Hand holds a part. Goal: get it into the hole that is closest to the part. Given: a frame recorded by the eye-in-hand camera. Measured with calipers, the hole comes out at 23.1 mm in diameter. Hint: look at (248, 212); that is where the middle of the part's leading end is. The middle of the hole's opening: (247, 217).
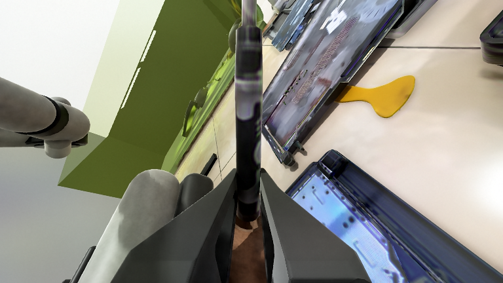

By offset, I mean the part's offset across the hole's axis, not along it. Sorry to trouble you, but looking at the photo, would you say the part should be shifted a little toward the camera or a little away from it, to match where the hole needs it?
away

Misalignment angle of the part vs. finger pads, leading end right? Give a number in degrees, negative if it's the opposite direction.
-1.0

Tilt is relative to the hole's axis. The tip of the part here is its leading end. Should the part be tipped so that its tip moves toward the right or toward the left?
Its tip should move toward the left.

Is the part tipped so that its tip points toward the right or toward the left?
Its tip points toward the right.

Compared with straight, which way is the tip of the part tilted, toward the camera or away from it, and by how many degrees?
Away from the camera, 9.3°

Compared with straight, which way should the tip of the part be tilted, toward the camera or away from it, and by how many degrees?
Toward the camera, 9.3°
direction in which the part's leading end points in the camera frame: [-0.01, 0.91, 0.42]
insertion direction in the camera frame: [-0.17, 0.94, 0.28]
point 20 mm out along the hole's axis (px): (251, 196)
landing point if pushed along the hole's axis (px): (246, 221)
